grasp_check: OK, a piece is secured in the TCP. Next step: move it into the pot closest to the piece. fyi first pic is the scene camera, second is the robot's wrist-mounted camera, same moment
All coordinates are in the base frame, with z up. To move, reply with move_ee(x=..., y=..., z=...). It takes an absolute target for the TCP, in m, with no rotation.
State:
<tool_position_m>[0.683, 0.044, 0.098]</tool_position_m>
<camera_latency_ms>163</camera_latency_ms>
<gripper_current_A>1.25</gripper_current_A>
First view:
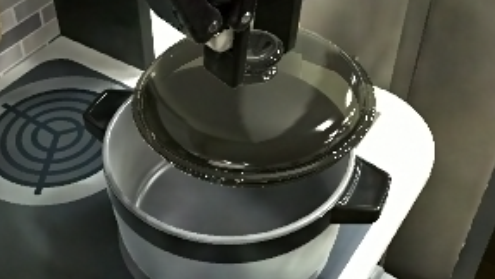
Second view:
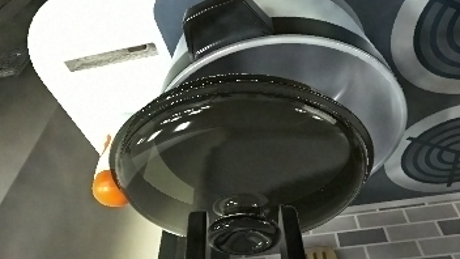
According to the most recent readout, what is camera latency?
163 ms

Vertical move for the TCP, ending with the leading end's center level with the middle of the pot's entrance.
move_ee(x=0.683, y=0.044, z=0.090)
